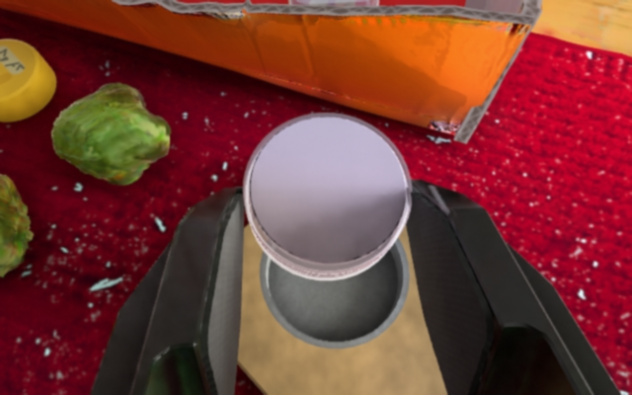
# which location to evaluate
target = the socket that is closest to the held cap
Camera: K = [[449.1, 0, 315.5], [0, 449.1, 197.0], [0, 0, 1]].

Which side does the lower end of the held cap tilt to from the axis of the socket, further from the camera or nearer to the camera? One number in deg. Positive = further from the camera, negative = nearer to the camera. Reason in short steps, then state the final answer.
If it were straight, the held cap would be seen about 22° from end-on
It's seen about 19° from end-on
Its upper end leans 22 - 19 = 3° nearer to the camera, so its lower end points further from the camera
Answer: +3
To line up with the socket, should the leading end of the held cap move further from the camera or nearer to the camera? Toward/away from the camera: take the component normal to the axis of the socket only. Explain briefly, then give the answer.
Lower end at [324, 205], socket at [334, 270]
Gap along the axis ≈ 28.2 mm
Pushed straight in, it lands at [320, 239]
Its miss has a component of 27.2 px further from the camera
Scale that way ≈ 3.18 px/mm
Offset = 27.2 / 3.18 = 8.6 mm
Answer: Nearer
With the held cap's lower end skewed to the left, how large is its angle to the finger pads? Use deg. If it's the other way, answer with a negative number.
0
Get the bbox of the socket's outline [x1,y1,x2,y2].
[265, 206, 402, 341]
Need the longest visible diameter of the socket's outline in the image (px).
138 px
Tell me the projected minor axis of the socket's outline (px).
133 px
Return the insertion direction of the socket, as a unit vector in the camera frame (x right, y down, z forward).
[-0.03, 0.39, 0.92]
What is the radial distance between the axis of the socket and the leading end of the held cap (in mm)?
10.4 mm
